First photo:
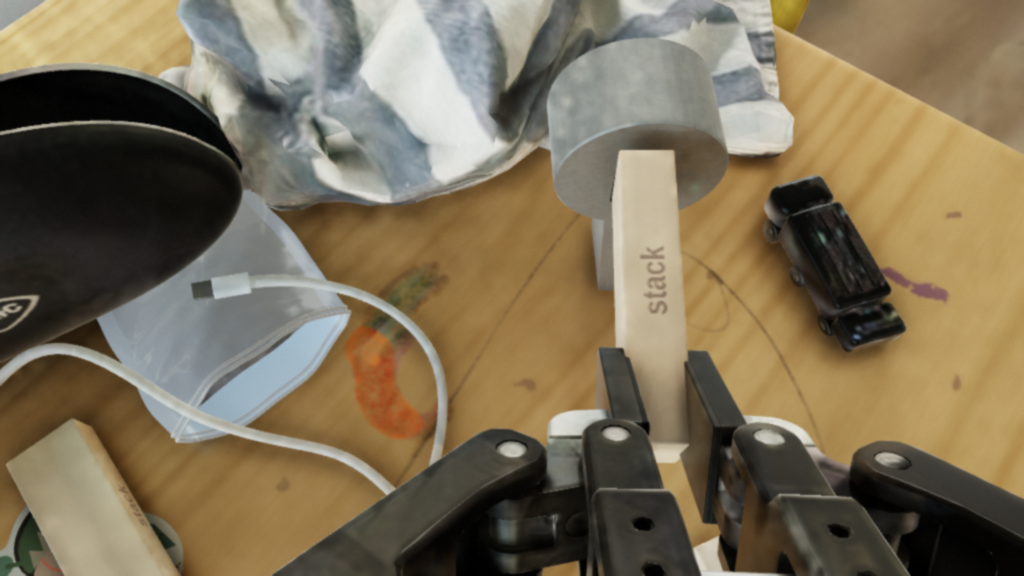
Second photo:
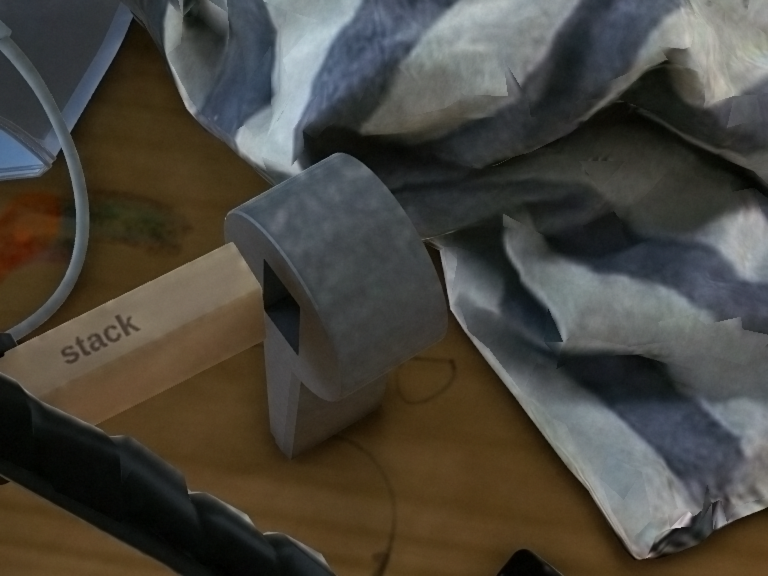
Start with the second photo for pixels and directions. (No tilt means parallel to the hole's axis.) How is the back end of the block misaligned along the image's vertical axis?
Tilted up
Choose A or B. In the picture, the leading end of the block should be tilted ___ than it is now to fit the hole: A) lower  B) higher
B
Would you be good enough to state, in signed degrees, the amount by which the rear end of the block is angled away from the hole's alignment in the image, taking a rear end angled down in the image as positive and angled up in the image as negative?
-3°
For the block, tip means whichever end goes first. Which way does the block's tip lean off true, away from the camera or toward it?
Toward
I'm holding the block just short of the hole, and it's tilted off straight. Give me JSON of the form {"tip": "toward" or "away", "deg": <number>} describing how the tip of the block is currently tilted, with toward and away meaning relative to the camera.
{"tip": "toward", "deg": 4}
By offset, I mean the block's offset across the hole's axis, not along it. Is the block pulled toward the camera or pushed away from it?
pulled
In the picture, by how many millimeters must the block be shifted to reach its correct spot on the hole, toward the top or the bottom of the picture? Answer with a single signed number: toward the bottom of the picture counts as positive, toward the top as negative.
+6.9 mm
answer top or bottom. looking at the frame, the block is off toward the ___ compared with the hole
top
